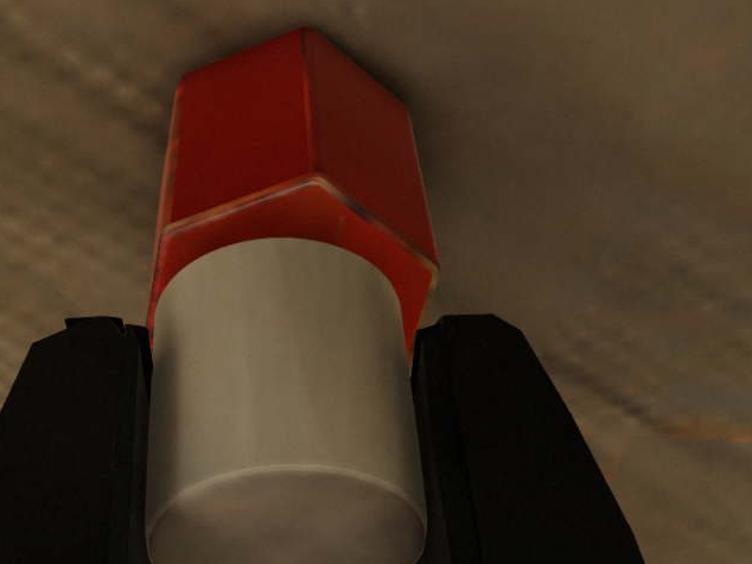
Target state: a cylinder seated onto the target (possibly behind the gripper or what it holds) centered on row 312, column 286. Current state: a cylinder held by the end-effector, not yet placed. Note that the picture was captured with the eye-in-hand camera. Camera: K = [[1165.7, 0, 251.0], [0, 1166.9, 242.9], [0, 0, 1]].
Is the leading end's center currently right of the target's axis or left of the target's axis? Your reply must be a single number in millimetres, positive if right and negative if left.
-1.2
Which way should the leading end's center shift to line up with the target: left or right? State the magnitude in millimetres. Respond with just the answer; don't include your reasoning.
Right, 1.2 mm
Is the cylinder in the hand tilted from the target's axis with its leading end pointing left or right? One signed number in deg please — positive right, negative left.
-1
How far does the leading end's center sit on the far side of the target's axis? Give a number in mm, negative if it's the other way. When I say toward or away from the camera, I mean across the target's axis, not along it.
-9.0
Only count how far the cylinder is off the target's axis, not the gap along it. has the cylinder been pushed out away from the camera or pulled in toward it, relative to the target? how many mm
pulled in toward the camera, 9.0 mm
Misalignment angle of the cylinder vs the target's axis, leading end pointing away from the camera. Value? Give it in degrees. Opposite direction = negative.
-10
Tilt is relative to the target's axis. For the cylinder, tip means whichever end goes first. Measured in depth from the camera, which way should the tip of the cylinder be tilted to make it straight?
Away from the camera
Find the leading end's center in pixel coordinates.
(277, 319)
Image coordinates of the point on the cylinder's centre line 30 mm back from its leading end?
(286, 547)
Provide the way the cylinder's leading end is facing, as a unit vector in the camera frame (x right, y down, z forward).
[-0.01, -0.73, 0.68]
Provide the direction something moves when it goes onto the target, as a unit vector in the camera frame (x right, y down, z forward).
[0.00, -0.60, 0.80]
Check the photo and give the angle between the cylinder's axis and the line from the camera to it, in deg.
51°
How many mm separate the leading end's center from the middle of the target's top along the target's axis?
11.9 mm
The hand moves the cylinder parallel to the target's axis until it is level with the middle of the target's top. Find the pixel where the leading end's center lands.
(276, 258)
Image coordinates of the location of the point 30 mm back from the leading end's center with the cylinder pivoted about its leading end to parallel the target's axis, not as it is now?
(281, 517)
